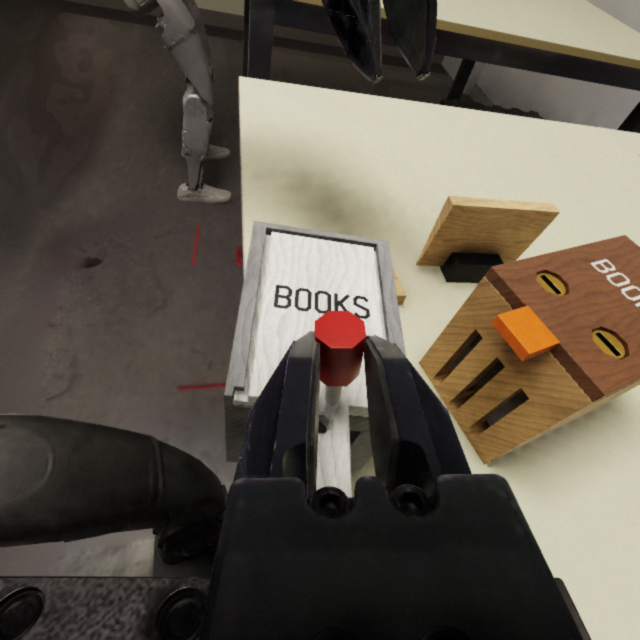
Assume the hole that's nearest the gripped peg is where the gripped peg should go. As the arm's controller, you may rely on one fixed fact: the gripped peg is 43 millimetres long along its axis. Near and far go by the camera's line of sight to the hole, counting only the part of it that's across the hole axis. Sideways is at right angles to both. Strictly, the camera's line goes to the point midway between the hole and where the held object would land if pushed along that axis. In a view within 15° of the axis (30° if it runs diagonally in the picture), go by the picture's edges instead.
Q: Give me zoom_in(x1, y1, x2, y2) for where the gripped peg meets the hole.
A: zoom_in(290, 350, 400, 460)
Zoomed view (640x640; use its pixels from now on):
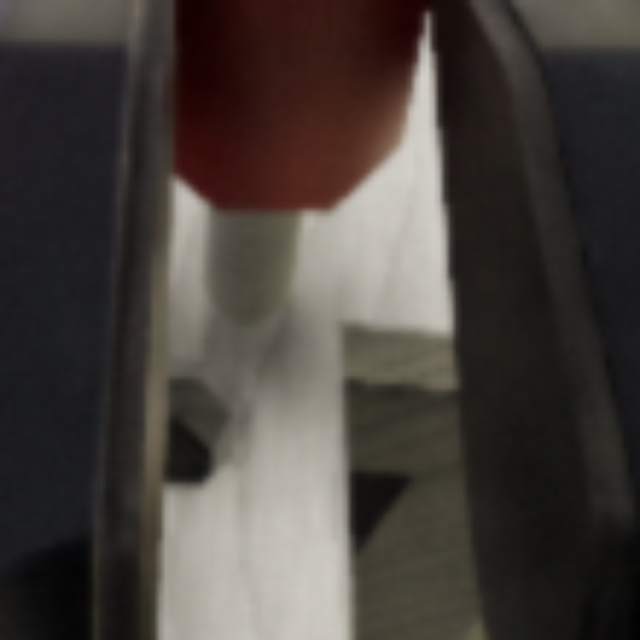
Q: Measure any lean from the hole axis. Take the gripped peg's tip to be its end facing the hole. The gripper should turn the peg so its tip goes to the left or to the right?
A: So the tip goes to the left.
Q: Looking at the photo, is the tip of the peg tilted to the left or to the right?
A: To the right.
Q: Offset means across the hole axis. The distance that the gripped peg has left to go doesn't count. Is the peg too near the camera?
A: No
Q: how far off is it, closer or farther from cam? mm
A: farther, 7.6 mm
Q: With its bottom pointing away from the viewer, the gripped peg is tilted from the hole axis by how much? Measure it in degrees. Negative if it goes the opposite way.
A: -1.4
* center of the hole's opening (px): (181, 424)
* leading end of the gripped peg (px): (244, 310)
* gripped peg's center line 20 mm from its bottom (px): (263, 134)
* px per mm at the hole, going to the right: 15.7
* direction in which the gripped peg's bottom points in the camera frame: [-0.03, 0.68, 0.73]
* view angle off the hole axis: 24.5 deg
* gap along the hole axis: 0.32 cm
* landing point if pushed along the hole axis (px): (234, 331)
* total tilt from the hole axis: 10.1 deg
